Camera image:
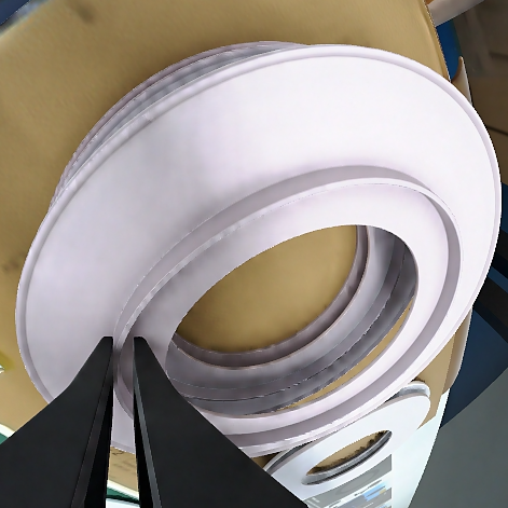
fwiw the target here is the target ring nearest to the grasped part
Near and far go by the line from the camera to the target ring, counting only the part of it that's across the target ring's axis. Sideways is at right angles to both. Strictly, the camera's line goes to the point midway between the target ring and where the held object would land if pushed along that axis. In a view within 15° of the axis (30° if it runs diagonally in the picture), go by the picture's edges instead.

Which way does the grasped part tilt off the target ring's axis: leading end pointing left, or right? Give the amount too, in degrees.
5° right

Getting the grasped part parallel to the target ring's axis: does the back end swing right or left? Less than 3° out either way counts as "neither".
right

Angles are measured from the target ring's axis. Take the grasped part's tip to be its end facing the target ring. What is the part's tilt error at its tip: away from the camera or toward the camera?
The tip is off by 2° toward the camera.

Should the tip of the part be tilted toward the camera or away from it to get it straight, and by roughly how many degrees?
Away from the camera, 2°

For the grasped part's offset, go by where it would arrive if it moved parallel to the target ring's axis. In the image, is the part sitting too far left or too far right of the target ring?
Left

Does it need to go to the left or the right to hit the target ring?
right
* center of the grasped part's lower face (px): [302, 342]
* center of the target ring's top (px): [283, 301]
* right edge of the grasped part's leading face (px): [494, 198]
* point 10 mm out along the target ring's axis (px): [293, 316]
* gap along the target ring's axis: 24 mm
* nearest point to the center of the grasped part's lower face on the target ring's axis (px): [307, 340]
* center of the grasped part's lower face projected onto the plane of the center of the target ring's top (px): [278, 302]
